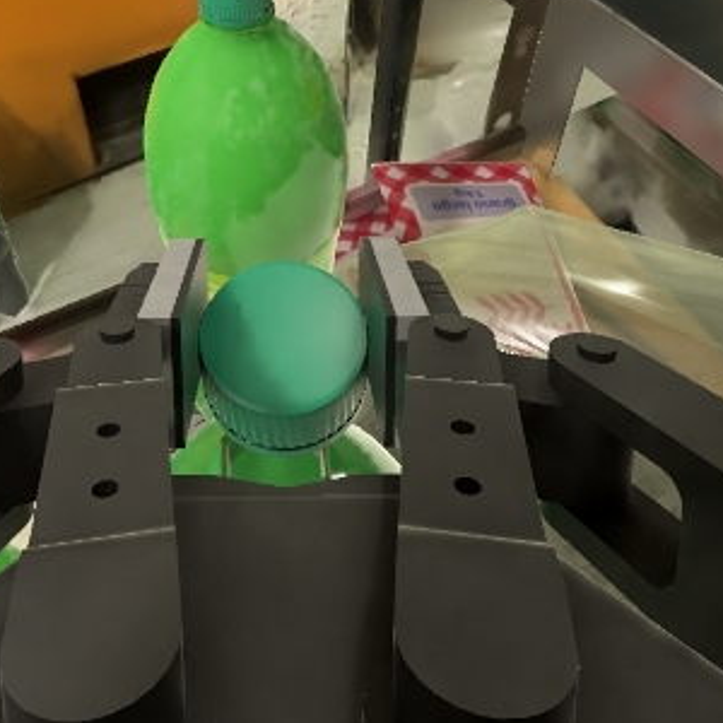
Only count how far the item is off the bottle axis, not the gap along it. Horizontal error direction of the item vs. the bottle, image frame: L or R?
R

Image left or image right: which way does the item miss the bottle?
Image right

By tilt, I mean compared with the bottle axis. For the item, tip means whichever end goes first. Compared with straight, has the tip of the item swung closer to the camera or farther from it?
farther
